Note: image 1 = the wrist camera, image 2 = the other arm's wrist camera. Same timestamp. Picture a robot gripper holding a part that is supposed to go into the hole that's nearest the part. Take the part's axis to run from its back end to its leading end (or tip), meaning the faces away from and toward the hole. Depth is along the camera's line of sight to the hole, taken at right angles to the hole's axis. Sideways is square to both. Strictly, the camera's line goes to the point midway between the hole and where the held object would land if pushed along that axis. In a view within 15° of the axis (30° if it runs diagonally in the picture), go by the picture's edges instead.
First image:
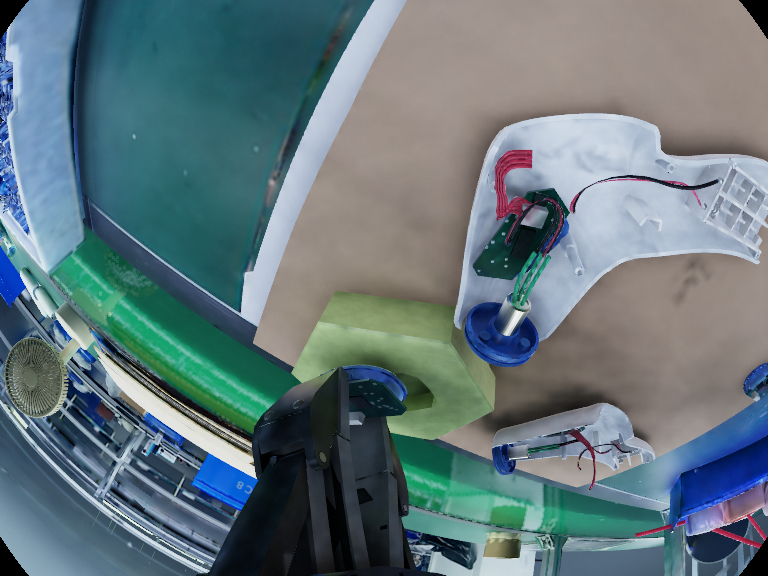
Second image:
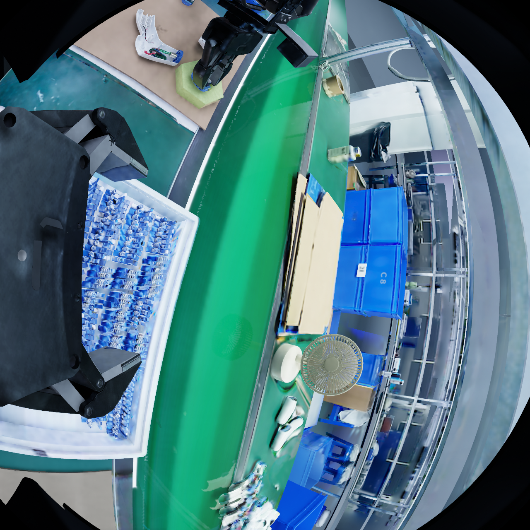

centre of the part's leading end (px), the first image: (361, 383)
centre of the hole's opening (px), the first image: (386, 395)
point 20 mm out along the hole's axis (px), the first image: (376, 428)
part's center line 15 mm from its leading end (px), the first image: (351, 409)
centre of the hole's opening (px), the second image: (203, 80)
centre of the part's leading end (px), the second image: (199, 82)
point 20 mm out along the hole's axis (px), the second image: (209, 75)
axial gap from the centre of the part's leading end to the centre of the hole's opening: 4.8 mm
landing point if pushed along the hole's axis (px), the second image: (197, 83)
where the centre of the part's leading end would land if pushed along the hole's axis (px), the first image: (363, 376)
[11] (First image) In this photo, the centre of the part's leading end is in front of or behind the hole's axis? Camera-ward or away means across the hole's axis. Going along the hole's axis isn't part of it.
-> in front
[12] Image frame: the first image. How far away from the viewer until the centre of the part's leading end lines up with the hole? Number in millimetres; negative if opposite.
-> 11.6
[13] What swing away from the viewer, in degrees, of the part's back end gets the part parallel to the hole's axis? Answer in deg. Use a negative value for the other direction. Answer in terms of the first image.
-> 1
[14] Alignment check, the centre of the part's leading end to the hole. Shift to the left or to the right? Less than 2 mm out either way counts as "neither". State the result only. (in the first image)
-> right
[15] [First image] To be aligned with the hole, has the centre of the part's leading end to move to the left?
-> no
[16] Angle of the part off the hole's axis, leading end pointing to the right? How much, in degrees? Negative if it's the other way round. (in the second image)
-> 1
